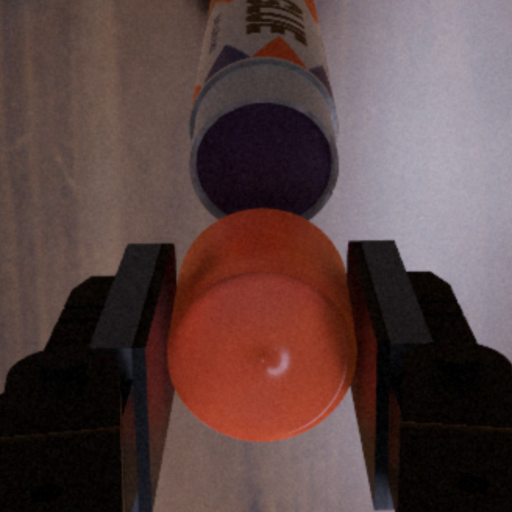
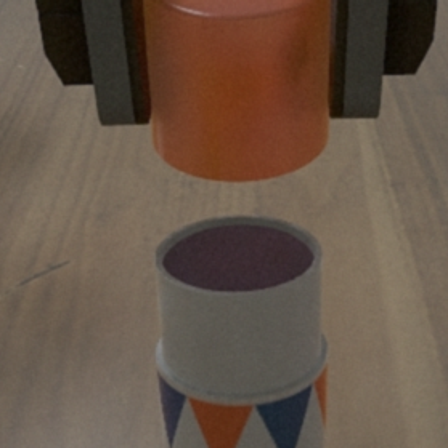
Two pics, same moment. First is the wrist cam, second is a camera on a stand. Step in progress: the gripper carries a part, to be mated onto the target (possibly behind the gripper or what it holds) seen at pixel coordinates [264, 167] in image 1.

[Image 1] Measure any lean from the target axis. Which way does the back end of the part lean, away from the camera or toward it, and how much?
Toward the camera, 8 degrees.

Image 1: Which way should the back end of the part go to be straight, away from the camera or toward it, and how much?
Away from the camera, 8 degrees.

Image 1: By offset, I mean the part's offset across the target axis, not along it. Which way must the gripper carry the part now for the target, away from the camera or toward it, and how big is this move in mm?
Toward the camera, 16 mm.
